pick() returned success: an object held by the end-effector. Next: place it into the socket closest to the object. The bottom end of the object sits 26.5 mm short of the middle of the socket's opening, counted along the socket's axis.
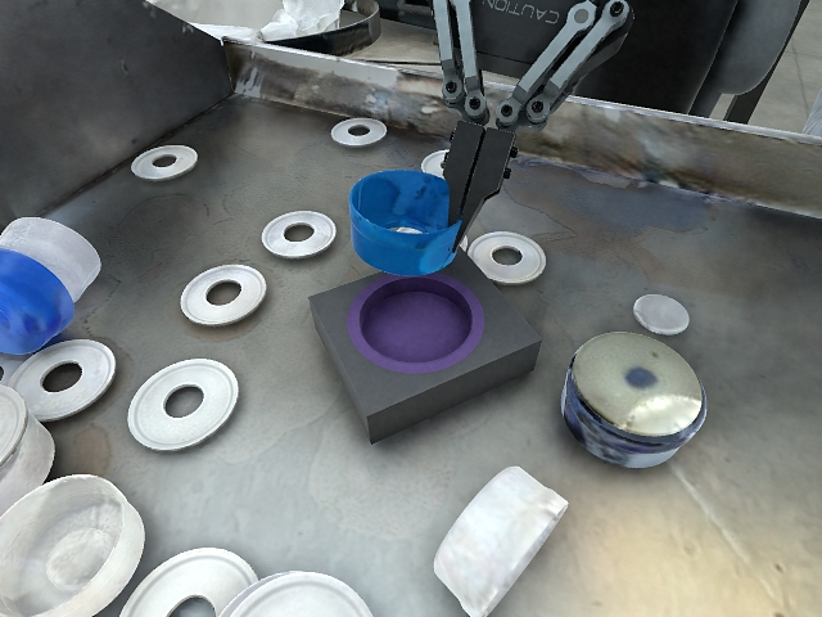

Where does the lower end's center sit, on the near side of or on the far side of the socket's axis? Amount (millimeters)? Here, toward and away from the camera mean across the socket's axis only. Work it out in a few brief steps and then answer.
Lower end at (404, 244), socket at (415, 316)
Gap along the axis ≈ 26.5 mm
Pushed straight in, it lands at (405, 279)
Its miss has a component of 37.3 px to the far side
Scale that way ≈ 1.29 px/mm
Offset = 37.3 / 1.29 = 28.9 mm
=> 28.9 mm to the far side

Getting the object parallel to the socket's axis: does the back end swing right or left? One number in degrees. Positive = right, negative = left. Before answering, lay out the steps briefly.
Lower end at (404, 244)
20 mm back along its center line: (407, 212)
If it were straight, that would be at (403, 214)
The difference has a component of 4.5 px right
At about 1.96 px/mm, that's 4.5 / 1.96 = 2.3 mm
Its back end leans asin(2.3 / 20) = 7° that way, so its lower end points left
=> -7

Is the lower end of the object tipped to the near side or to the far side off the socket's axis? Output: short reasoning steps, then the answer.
If it were straight, the object would be seen about 50° from end-on
It's seen about 53° from end-on
Its back end leans 53 - 50 = 3° to the far side, so its lower end points to the near side
=> Near side

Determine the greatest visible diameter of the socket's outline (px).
113

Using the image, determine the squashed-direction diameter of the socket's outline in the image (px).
85

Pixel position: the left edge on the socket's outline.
(358, 318)

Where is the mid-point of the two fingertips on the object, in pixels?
(449, 256)

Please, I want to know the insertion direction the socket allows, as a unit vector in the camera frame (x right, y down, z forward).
[0.02, 0.68, 0.74]

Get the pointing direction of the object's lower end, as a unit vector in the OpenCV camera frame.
[-0.09, 0.72, 0.69]

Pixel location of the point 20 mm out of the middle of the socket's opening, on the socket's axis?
(415, 290)

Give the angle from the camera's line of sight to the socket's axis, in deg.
42

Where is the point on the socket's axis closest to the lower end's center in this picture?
(414, 281)
